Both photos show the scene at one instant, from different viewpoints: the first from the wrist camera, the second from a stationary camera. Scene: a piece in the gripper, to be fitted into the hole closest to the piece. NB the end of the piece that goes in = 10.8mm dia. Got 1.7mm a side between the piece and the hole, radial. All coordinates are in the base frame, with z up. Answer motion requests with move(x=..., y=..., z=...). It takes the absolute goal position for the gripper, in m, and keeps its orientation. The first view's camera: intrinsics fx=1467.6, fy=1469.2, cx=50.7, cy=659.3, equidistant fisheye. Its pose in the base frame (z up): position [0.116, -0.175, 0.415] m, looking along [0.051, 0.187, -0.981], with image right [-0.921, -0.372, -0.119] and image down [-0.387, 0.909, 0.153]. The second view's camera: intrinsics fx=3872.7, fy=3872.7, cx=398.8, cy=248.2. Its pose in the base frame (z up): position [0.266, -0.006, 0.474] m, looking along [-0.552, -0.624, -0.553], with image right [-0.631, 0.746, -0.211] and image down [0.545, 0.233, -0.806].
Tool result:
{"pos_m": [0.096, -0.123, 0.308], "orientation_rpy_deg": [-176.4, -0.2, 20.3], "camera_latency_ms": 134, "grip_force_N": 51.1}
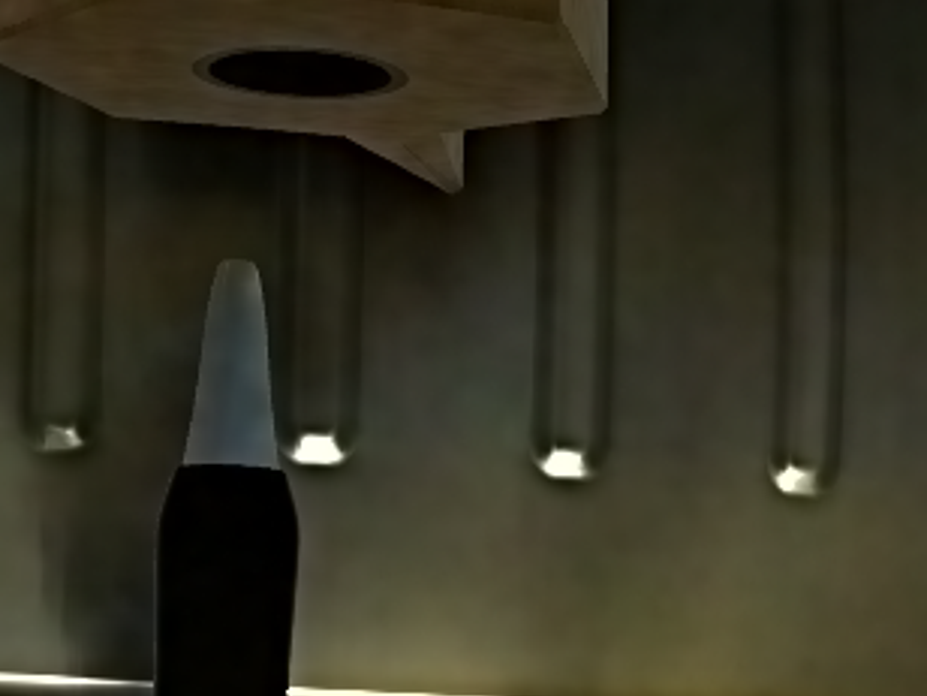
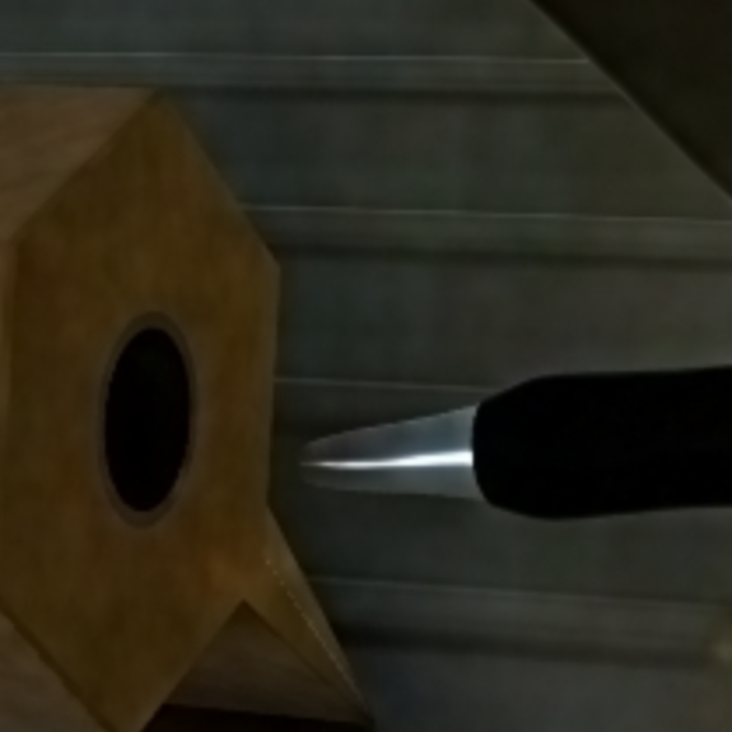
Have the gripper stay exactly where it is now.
move(x=0.096, y=-0.123, z=0.308)
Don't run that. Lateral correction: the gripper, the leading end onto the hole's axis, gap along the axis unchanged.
move(x=0.092, y=-0.124, z=0.308)
